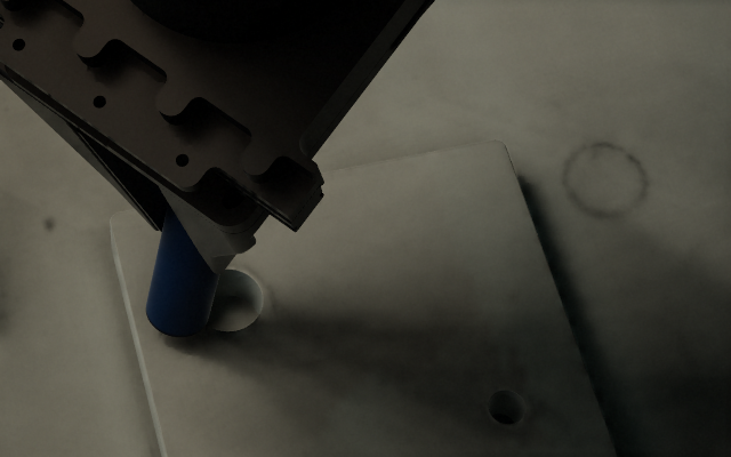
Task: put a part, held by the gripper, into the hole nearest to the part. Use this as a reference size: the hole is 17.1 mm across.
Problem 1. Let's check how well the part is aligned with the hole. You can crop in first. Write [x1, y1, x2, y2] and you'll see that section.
[100, 180, 360, 440]
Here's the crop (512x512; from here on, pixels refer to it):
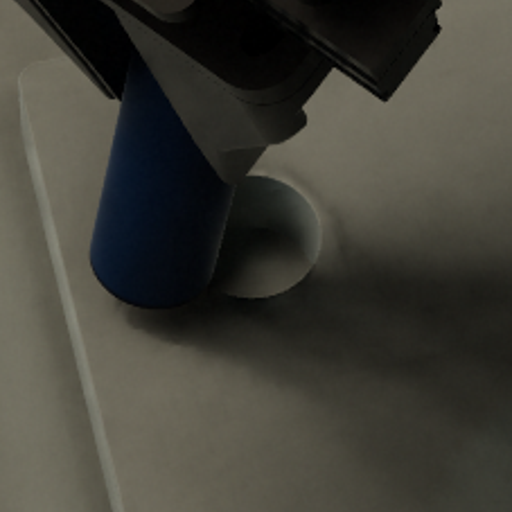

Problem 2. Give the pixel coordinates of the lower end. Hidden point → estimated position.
(151, 260)

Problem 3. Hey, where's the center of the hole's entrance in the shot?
(251, 235)

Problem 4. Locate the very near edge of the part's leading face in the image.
(151, 311)

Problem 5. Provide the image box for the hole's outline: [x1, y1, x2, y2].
[182, 175, 320, 296]

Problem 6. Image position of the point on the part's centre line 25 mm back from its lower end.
(180, 138)

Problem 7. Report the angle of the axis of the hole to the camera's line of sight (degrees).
28°

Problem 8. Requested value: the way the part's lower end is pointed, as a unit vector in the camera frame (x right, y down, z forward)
[-0.21, 0.61, 0.76]

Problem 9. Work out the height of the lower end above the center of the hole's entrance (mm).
3.4 mm

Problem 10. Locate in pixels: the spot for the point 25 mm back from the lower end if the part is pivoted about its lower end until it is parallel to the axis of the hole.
(151, 162)

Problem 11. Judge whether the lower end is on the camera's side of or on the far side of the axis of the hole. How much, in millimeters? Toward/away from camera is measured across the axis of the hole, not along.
Camera's side, 5.5 mm

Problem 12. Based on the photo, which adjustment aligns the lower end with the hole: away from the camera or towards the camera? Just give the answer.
Away

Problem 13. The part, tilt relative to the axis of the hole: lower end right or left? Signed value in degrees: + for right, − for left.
-8

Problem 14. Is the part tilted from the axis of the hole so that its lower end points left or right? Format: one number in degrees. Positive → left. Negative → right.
8

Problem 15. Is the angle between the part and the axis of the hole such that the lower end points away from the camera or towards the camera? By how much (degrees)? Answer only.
Towards, 8°

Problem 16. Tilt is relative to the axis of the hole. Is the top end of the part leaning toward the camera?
No
